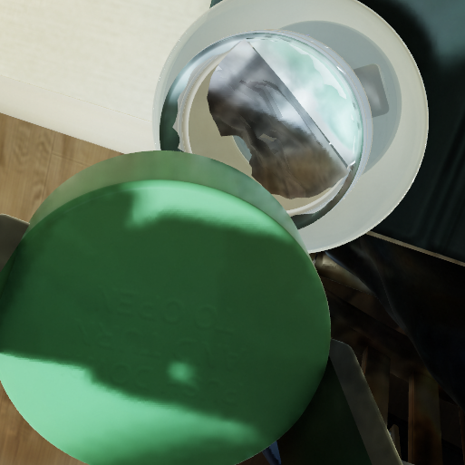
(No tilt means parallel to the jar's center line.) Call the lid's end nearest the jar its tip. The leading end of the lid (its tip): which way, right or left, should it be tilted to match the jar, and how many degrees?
Right, 18°
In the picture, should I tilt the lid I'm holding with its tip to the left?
No
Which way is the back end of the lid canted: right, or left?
It's canted right.
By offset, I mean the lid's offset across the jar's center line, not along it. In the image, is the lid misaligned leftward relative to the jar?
Yes
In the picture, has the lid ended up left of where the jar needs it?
Yes
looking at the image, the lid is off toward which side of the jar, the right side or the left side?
the left side
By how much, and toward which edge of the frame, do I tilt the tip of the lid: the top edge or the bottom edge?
7° toward the bottom edge
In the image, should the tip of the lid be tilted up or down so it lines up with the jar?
down
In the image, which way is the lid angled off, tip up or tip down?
Tip up
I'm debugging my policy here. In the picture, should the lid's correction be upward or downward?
Upward
